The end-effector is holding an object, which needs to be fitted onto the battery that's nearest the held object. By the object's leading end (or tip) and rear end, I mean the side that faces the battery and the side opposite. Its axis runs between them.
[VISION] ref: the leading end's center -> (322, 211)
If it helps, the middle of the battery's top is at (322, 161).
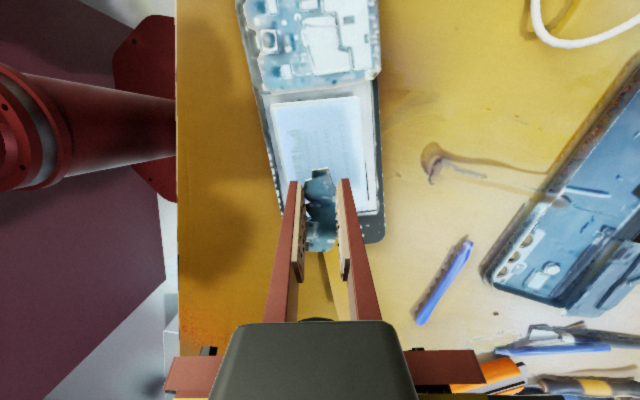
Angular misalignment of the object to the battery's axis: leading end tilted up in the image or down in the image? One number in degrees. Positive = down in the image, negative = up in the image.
-1
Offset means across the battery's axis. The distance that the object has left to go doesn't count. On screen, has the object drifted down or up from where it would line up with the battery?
Down
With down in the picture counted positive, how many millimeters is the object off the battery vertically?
22.8 mm
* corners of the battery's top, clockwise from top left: (268, 104), (359, 89), (369, 210), (292, 220)
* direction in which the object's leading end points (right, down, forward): [0.01, -0.35, 0.94]
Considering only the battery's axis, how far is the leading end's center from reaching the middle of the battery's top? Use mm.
Hard to tell when looking along the axis: probably 19 to 34 mm. A side view would settle it.
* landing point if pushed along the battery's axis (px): (322, 195)
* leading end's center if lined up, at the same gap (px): (322, 170)
